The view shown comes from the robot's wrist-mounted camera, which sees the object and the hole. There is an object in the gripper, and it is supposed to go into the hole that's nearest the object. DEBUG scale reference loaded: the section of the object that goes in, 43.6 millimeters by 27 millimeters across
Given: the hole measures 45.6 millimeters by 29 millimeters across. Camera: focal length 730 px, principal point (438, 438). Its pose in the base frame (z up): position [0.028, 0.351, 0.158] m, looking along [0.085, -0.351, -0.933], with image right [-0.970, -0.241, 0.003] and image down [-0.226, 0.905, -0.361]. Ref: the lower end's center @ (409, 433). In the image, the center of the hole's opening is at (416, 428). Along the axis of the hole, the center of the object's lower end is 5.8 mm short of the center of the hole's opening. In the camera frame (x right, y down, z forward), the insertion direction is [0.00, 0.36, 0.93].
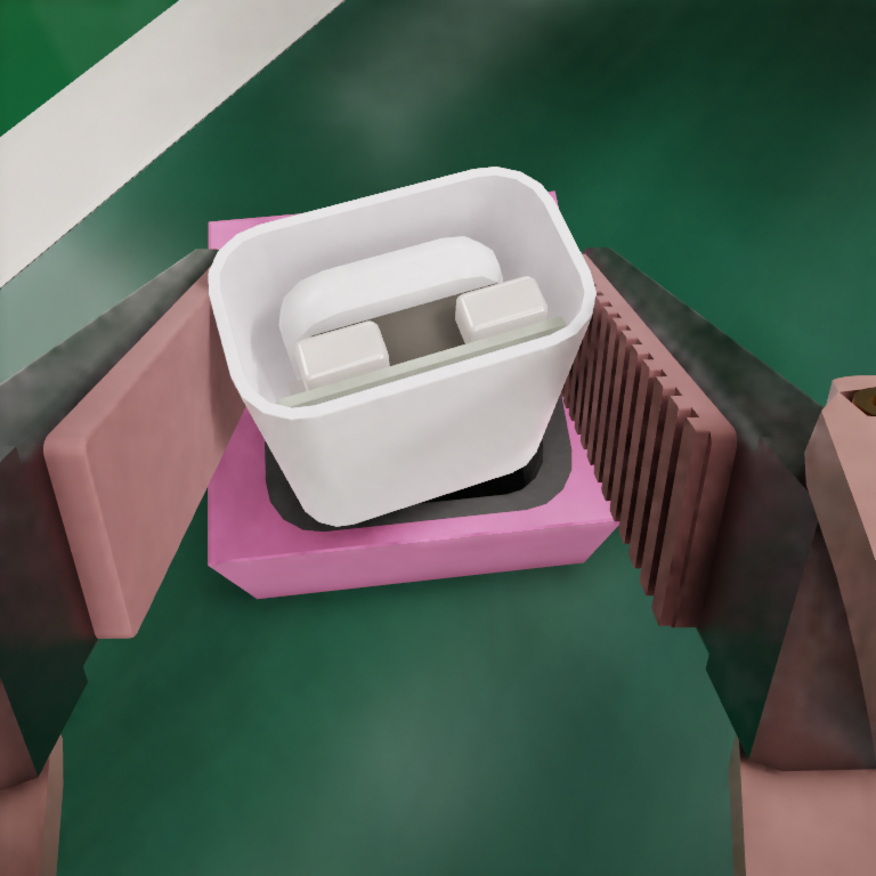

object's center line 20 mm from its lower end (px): (407, 381)
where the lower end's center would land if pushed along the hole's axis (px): (410, 445)
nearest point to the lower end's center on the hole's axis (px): (415, 415)
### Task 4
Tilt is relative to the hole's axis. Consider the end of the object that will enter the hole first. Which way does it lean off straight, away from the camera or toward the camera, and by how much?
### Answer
Toward the camera, 2°
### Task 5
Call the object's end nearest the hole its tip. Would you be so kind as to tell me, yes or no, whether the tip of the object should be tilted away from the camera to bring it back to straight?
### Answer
Yes
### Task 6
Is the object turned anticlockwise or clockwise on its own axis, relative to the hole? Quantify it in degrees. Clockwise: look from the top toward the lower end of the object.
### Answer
13 degrees anticlockwise
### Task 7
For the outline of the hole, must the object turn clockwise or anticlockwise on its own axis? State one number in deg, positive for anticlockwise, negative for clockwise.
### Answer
-13
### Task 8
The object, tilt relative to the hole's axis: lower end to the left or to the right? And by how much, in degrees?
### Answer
1 degree left
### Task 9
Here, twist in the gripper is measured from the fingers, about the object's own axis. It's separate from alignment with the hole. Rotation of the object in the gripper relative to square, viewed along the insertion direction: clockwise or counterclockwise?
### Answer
Counterclockwise
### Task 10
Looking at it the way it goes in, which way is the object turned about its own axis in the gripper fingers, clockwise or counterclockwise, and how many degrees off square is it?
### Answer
18° counterclockwise
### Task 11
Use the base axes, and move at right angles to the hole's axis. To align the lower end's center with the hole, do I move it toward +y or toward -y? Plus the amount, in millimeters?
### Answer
3.6 mm -y
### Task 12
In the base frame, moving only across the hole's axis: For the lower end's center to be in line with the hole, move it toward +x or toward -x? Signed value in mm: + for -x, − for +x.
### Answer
0.1
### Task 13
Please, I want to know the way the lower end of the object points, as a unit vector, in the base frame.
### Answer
[0.01, 0.03, -1.00]
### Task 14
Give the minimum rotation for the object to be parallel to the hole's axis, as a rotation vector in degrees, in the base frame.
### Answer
[-2, 0, 0]
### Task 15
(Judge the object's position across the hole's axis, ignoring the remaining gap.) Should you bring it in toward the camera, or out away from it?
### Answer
Out away from it
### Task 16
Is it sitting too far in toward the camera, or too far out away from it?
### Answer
Too far in toward the camera
